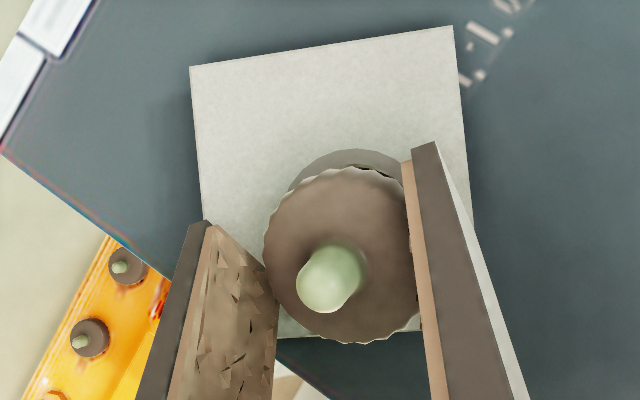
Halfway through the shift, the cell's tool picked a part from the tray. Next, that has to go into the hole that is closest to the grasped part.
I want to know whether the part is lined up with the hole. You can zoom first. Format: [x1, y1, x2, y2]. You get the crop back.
[200, 70, 500, 370]
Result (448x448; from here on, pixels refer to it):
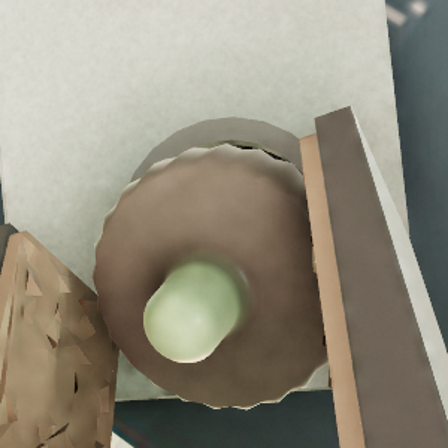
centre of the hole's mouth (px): (230, 232)
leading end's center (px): (229, 267)
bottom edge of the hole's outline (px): (230, 324)
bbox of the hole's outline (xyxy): [139, 139, 324, 324]
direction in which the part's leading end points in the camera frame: [0.31, -0.20, 0.93]
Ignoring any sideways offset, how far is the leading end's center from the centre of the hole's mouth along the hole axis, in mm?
Hard to tell when looking along the axis: roughly 27 to 42 mm. A side view would settle it.
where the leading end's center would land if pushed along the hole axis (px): (246, 247)
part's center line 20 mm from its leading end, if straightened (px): (213, 285)
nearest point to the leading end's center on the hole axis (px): (206, 245)
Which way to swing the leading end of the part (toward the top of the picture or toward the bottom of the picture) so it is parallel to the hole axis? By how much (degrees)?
down, 11 degrees
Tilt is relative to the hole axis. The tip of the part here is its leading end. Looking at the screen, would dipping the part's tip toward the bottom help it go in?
Yes
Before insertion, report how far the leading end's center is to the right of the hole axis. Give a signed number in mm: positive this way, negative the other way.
3
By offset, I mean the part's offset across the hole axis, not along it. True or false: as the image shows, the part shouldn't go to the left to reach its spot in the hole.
False
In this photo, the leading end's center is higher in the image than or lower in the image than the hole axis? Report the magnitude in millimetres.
lower, 3 mm
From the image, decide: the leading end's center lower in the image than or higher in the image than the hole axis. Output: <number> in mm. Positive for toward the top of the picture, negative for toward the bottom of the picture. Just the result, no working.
-3
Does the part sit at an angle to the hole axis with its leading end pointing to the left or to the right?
right
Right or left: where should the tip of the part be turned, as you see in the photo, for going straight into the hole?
left
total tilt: 15 degrees
